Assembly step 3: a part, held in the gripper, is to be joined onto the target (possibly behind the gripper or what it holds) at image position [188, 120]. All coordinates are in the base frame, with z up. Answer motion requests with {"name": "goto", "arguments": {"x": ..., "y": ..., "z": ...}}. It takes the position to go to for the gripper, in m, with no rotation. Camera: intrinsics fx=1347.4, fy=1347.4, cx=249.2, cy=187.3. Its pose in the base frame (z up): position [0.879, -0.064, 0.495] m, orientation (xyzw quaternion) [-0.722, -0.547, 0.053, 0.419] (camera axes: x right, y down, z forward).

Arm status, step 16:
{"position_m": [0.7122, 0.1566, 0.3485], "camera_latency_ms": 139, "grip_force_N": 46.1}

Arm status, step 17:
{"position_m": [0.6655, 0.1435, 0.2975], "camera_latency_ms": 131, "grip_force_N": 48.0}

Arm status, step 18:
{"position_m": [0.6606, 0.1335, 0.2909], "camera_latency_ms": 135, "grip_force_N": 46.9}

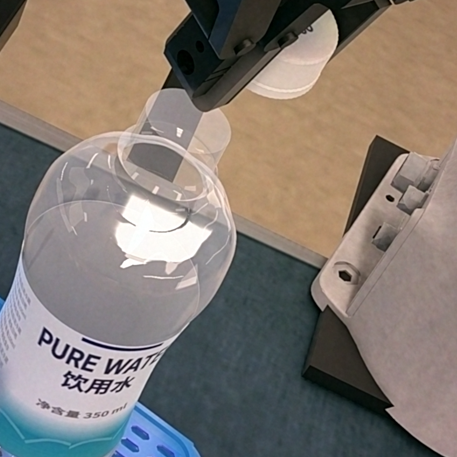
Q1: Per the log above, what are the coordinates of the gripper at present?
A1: [0.6606, 0.1335, 0.2909]
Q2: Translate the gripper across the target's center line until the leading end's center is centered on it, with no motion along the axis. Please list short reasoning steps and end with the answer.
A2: Now at [0.6606, 0.1335, 0.2909]
Move by [-0.0028, -0.0106, 0.0000]
x: 0.6606 - 0.0028 = 0.6578
y: 0.1335 - 0.0106 = 0.1229
z: 0.2909 + 0.0000 = 0.2909
Answer: {"name": "goto", "arguments": {"x": 0.6578, "y": 0.1229, "z": 0.2909}}
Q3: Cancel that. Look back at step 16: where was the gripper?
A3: [0.7122, 0.1566, 0.3485]
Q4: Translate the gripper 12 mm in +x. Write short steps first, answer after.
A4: Now at [0.6606, 0.1335, 0.2909]
Move by [0.0120, 0.0000, 0.0000]
x: 0.6606 + 0.0120 = 0.6726
y: 0.1335 + 0.0000 = 0.1335
z: 0.2909 + 0.0000 = 0.2909
Answer: {"name": "goto", "arguments": {"x": 0.6726, "y": 0.1335, "z": 0.2909}}
